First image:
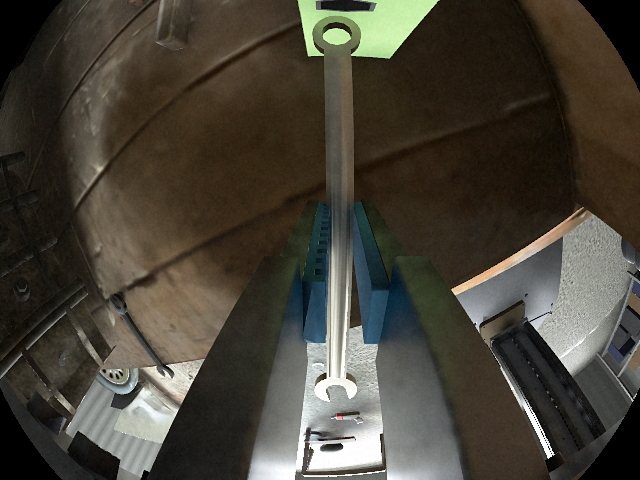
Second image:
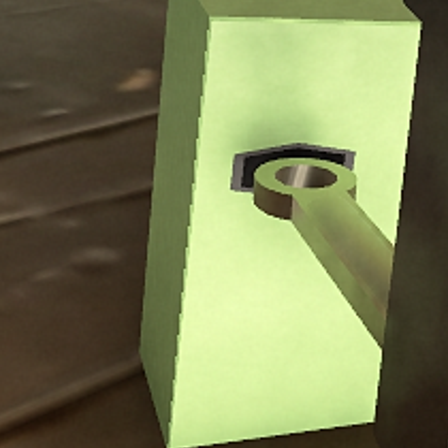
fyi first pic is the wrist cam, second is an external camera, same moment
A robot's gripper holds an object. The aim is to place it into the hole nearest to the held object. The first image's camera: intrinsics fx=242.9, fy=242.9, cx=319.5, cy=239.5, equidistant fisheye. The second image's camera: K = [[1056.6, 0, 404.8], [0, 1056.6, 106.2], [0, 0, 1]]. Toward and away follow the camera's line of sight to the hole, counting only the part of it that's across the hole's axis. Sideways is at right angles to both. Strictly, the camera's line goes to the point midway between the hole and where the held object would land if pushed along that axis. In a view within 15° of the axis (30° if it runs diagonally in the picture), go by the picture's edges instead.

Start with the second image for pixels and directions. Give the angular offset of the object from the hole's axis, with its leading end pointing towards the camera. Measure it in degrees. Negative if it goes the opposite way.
-5
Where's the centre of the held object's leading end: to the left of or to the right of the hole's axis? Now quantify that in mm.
0.5 mm left
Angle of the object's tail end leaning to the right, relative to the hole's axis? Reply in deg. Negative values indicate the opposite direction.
3
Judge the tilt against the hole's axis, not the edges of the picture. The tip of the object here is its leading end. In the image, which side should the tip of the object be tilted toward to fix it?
Right
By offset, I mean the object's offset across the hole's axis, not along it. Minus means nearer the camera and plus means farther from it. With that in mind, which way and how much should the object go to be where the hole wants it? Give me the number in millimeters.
+7.0 mm
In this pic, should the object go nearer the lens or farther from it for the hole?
Farther
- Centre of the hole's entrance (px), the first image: (345, 5)
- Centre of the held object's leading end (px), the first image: (335, 18)
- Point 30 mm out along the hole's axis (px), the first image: (349, 68)
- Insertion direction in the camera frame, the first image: [-0.03, -0.93, -0.37]
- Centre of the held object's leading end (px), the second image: (290, 170)
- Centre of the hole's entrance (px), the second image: (294, 170)
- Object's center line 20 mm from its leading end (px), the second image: (327, 217)
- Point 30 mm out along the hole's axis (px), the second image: (349, 256)
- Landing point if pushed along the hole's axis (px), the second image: (273, 143)
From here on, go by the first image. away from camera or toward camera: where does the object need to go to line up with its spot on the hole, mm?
away from camera, 5.9 mm
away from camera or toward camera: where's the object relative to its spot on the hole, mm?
toward camera, 5.9 mm
